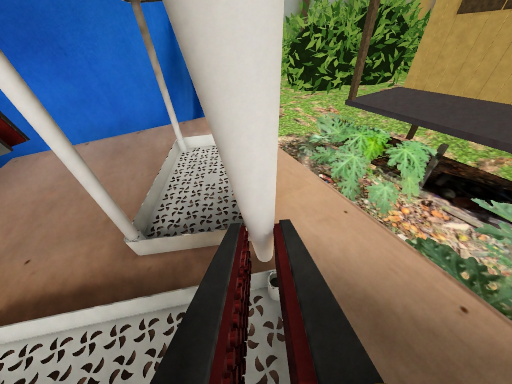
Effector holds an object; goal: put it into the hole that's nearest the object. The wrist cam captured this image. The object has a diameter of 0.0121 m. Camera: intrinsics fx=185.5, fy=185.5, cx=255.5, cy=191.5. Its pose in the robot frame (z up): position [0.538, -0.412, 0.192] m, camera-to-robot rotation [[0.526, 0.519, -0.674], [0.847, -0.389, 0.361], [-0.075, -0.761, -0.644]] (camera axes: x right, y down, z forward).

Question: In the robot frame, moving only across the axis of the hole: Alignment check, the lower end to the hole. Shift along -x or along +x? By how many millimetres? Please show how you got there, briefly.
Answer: Move right ≈ 8.6 mm, along [0.54, 0.84, 0.00]
Move farther from the camera ≈ -0.6 mm, along [-0.84, 0.54, 0.00]
x: 8.6 × 0.54 + -0.6 × -0.84 = 5.1 mm
=> +x, 5.1 mm
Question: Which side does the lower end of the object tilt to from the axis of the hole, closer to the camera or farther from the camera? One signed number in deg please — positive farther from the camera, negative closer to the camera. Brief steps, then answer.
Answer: If it were straight, the object would be seen about 31° from end-on
It's seen about 11° from end-on
Its tail end leans 31 - 11 = 20° closer to the camera, so its lower end points farther from the camera
=> 20
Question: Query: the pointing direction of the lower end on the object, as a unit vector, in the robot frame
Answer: [-0.30, 0.19, -0.94]
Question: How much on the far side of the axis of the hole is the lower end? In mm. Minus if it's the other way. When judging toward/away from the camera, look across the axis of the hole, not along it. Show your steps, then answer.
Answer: Lower end at [264, 253], hole at [276, 279]
Gap along the axis ≈ 41.6 mm
Pushed straight in, it lands at [266, 279]
Its miss has a component of 0.7 px farther from the camera
Scale that way ≈ 1.15 px/mm
Offset = 0.7 / 1.15 = 0.6 mm
=> 0.6
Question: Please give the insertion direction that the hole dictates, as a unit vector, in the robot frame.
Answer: [0.00, 0.00, -1.00]
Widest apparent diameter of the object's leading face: 17 px
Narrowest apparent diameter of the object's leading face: 16 px
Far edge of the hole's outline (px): [276, 272]
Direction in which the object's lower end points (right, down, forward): [0.07, 0.48, 0.87]
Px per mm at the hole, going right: 1.1
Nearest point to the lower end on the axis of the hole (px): [276, 253]
